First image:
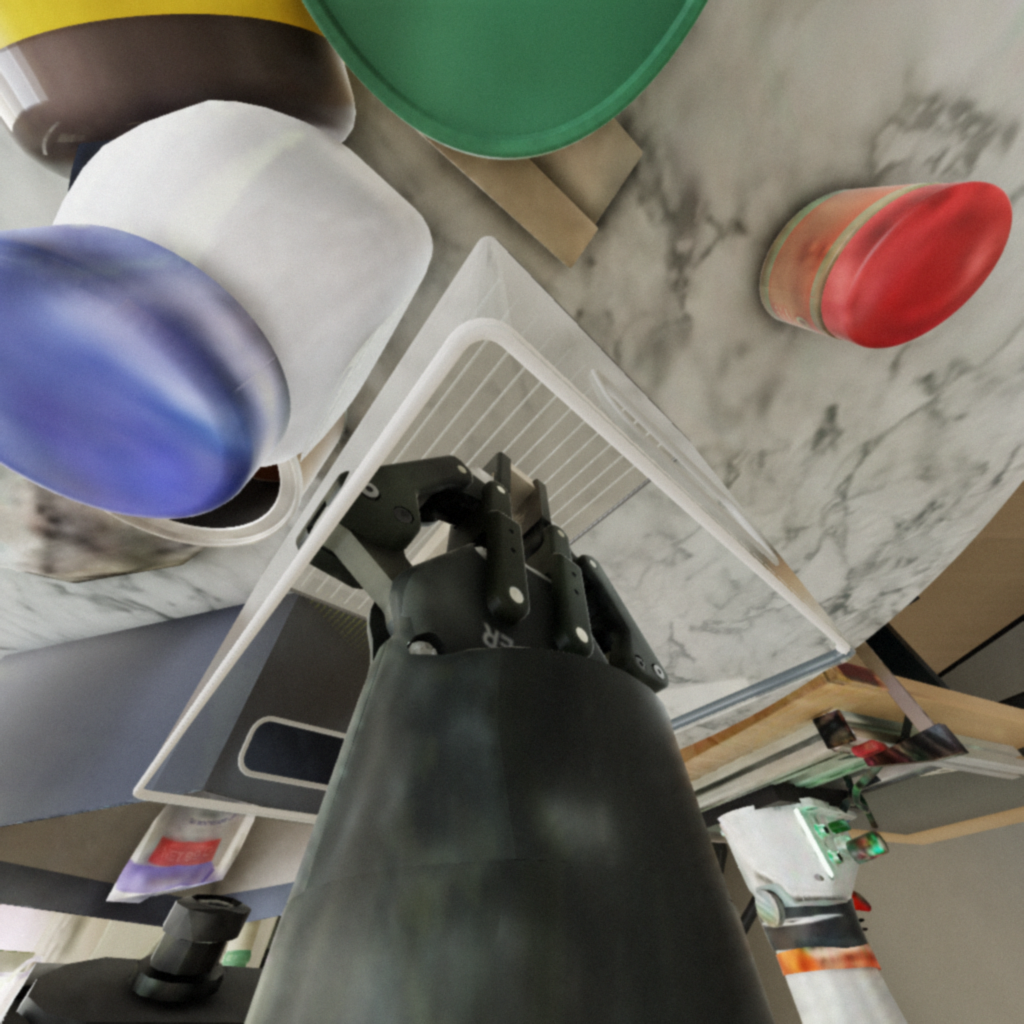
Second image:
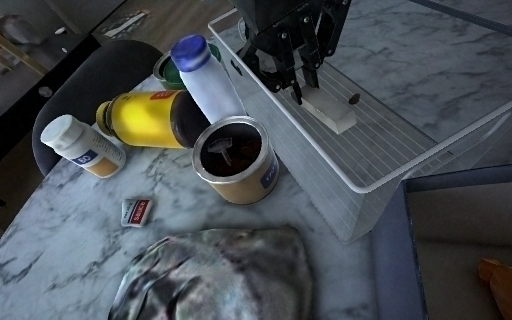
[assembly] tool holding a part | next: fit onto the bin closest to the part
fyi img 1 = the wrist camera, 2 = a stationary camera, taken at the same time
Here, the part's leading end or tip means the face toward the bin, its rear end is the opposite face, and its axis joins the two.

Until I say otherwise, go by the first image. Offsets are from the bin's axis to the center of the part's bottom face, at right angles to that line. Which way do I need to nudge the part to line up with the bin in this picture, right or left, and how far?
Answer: Left, 5.8 mm
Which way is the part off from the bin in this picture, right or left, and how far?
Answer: Right, 5.8 mm
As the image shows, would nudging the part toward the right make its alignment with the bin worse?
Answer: Yes
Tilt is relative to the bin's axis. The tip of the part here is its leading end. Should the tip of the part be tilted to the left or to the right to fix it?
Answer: The tip should be tilted to the right.
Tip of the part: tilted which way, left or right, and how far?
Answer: 4° to the left
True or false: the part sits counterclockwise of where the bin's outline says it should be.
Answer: False.
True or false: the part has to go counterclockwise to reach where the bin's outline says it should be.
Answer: True.
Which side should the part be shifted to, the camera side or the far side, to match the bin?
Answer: The far side, 7.6 mm.
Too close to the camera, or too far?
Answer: Too close.
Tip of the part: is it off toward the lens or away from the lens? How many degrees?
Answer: Away from the lens, 15°
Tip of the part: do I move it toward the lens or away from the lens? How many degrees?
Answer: Toward the lens, 15°
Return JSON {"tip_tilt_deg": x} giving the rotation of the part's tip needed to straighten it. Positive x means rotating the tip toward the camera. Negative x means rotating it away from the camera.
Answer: {"tip_tilt_deg": 15}
